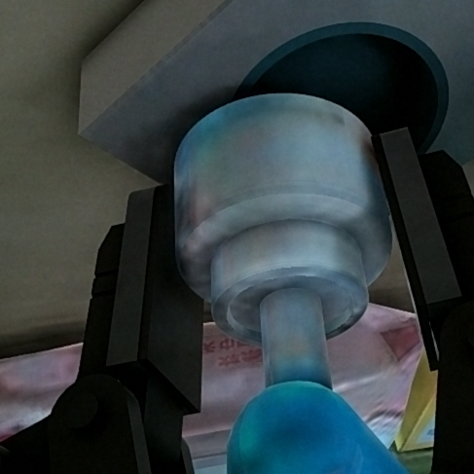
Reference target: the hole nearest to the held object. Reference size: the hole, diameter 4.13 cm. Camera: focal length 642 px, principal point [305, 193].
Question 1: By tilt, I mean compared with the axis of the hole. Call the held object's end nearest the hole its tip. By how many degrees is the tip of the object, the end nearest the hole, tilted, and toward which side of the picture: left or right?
7° to the right
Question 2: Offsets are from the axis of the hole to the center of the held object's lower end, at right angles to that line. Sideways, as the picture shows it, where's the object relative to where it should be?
Too far left
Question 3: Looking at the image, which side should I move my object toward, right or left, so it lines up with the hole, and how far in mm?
Right, 15 mm
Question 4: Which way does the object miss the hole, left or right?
left
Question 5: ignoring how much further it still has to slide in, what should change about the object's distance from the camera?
make it closer
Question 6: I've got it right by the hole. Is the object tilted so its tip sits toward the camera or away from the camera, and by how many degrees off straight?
Tip toward the camera, 2°
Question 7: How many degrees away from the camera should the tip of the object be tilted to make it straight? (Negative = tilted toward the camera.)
2°
